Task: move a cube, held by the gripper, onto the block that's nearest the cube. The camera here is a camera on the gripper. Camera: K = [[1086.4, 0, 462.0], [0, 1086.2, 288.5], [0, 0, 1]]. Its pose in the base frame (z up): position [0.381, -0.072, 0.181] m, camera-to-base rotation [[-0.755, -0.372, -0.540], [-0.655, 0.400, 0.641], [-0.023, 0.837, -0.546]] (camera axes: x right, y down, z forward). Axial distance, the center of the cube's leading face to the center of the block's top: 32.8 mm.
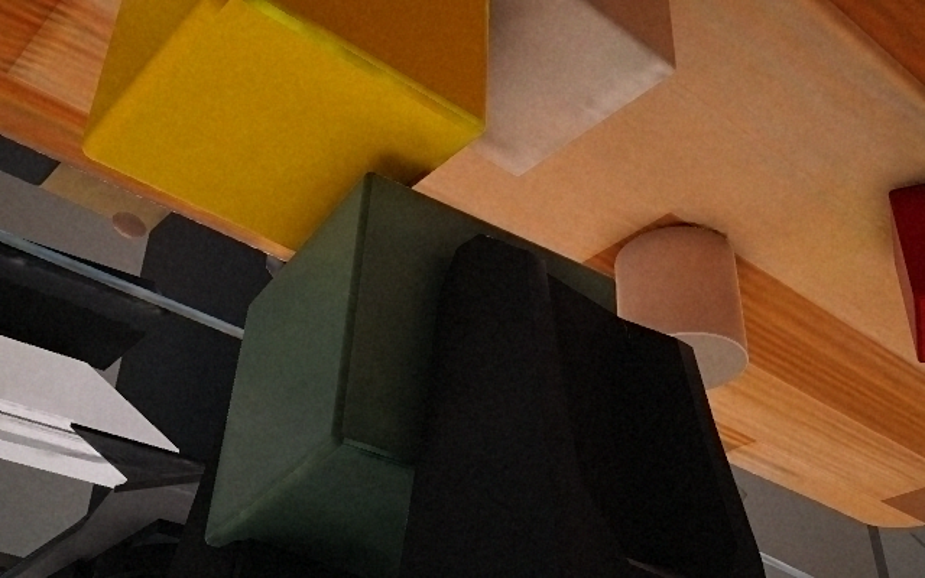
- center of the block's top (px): (507, 74)
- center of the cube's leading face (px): (427, 290)
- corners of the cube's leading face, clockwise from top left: (367, 166), (618, 277), (472, 384), (247, 303)
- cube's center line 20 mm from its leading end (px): (413, 457)
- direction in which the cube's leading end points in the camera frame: [0.05, -0.82, 0.57]
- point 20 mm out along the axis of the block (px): (507, 200)
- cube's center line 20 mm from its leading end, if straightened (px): (419, 460)

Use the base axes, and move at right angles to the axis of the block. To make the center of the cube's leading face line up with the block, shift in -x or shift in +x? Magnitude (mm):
-x, 6.9 mm

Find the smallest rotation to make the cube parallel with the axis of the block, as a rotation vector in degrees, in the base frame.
[0, -2, 0]

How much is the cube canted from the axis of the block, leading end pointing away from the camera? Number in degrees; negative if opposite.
2

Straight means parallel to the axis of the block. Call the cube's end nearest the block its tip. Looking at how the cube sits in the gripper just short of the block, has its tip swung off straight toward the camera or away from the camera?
Its tip has swung 2° away from the camera.

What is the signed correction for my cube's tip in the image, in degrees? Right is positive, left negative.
-2°

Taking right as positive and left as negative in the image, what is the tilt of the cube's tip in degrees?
2°

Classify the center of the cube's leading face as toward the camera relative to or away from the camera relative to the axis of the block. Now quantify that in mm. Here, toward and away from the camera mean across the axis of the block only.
toward, 0.4 mm

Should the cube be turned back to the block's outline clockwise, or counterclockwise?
clockwise

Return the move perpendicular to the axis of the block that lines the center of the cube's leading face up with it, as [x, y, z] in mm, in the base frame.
[-6.9, -5.4, 0.0]

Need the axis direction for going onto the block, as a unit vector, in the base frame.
[0.00, 0.00, -1.00]

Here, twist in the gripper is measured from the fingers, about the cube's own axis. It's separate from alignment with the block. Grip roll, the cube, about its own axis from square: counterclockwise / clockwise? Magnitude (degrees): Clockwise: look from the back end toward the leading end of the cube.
counterclockwise, 10°

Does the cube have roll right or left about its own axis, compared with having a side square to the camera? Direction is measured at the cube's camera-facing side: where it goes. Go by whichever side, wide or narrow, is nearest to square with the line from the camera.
right
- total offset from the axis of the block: 8.8 mm
